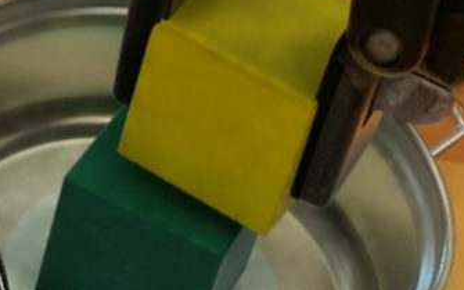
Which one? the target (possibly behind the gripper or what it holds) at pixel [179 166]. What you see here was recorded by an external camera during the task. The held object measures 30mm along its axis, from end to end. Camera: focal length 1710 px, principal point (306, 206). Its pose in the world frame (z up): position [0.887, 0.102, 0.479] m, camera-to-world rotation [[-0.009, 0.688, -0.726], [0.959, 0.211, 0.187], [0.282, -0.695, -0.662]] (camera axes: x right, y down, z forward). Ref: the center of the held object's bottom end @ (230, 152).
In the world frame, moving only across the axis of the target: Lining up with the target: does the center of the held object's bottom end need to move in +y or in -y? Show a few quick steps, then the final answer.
Move right ≈ -7.4 mm, along [0.17, 0.99, 0.00]
Move away from the camera ≈ -3.5 mm, along [-0.99, 0.17, 0.00]
y: -7.4 × 0.99 + -3.5 × 0.17 = -7.9 mm
So: -y

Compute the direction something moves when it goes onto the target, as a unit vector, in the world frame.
[0.00, 0.00, -1.00]

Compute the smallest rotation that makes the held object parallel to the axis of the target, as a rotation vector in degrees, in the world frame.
[0, 0, 0]

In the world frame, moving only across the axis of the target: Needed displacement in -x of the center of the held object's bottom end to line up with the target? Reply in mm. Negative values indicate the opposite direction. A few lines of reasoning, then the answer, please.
Move right ≈ -7.4 mm, along [0.17, 0.99, 0.00]
Move away from the camera ≈ -3.5 mm, along [-0.99, 0.17, 0.00]
x: -7.4 × 0.17 + -3.5 × -0.99 = 2.2 mm
So: -2.2

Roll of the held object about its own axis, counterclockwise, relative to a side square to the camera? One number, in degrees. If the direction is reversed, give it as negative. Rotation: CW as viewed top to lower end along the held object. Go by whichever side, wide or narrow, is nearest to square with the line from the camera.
-16

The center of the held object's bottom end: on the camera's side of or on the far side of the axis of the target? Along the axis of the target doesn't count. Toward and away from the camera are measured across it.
far side

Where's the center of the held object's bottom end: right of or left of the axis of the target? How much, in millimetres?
7.4 mm right

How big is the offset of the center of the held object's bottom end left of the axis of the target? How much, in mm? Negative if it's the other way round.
-7.4

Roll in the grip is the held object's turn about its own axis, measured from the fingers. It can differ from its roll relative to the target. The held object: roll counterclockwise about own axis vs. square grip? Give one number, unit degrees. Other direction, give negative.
-3

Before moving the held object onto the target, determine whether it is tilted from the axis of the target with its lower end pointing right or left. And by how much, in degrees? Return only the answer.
0°

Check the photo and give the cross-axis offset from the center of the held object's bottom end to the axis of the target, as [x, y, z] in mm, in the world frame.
[2.2, -7.9, 0.0]

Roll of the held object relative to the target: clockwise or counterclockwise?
clockwise

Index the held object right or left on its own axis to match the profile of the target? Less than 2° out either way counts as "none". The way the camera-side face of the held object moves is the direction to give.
right

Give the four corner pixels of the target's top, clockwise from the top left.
(138, 83), (288, 157), (224, 256), (62, 176)

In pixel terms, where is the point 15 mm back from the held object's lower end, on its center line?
(252, 87)

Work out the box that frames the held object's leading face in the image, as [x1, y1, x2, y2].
[115, 72, 338, 239]

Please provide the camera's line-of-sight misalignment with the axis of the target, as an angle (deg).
48

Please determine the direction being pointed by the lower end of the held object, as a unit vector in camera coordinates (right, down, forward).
[-0.28, 0.70, 0.66]

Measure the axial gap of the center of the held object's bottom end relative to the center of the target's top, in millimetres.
3.6

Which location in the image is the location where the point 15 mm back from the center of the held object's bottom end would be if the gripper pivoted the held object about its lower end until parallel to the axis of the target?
(253, 87)

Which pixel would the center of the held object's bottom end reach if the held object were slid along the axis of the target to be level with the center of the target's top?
(224, 167)
